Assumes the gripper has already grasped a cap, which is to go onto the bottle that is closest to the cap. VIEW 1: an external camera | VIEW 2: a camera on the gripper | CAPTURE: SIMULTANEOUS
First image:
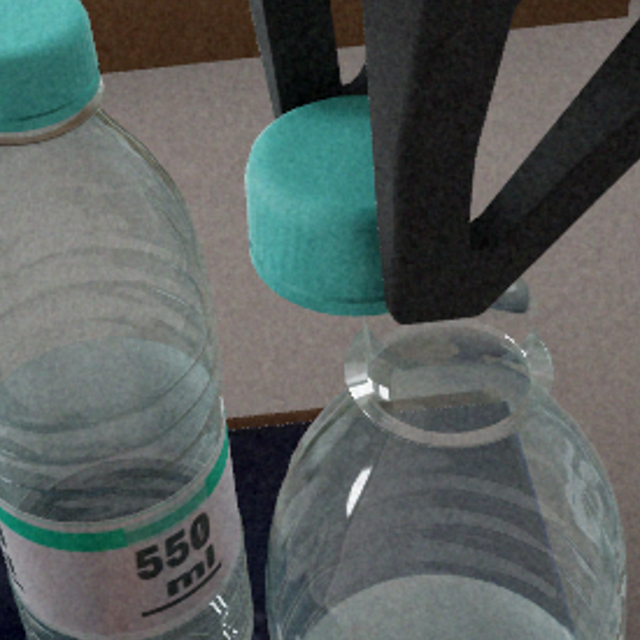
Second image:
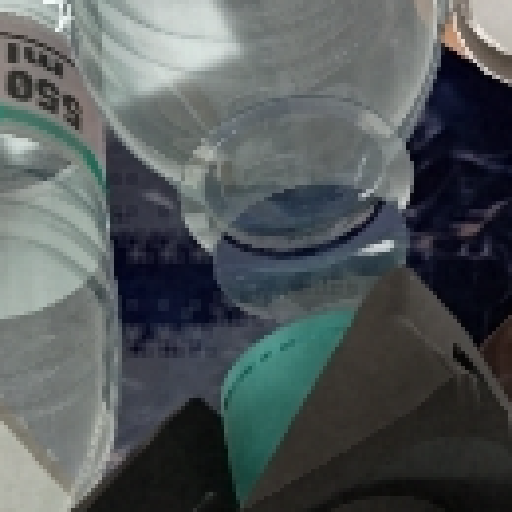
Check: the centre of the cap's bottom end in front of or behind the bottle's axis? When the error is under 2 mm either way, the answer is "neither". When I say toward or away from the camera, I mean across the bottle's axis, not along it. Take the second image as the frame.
behind
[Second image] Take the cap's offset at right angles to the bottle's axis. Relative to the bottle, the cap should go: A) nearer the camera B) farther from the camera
A
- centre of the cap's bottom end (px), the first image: (358, 243)
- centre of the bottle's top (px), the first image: (448, 364)
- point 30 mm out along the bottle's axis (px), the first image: (451, 213)
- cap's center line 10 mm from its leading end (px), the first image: (356, 189)
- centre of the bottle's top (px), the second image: (297, 193)
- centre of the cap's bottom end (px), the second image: (338, 389)
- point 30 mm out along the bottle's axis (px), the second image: (334, 361)
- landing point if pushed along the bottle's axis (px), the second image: (310, 258)
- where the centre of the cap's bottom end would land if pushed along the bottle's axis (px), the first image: (362, 362)
